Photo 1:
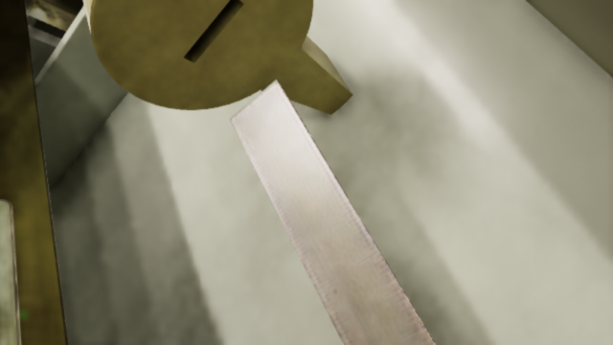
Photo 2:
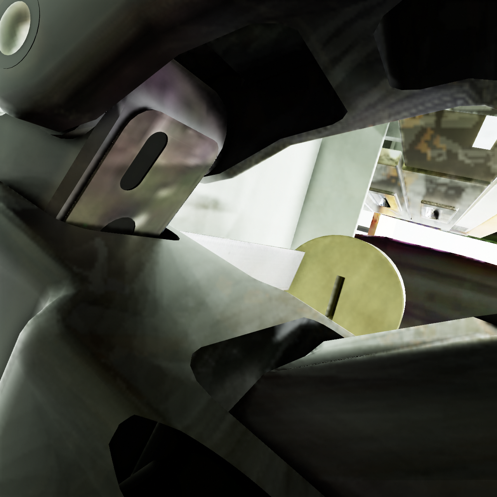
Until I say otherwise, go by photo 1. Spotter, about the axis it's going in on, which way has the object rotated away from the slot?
Clockwise
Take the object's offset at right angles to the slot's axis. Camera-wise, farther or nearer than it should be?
Farther
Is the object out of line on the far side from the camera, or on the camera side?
On the far side from the camera, 26 mm.
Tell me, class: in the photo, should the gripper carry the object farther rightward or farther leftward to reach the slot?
It should carry it farther leftward.
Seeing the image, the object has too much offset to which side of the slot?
The right
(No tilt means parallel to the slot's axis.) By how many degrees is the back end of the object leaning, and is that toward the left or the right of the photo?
2.7°, toward the right.
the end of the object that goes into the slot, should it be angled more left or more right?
right
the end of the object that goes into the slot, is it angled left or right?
left
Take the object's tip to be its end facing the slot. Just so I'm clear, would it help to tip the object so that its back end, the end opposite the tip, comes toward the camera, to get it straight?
Yes
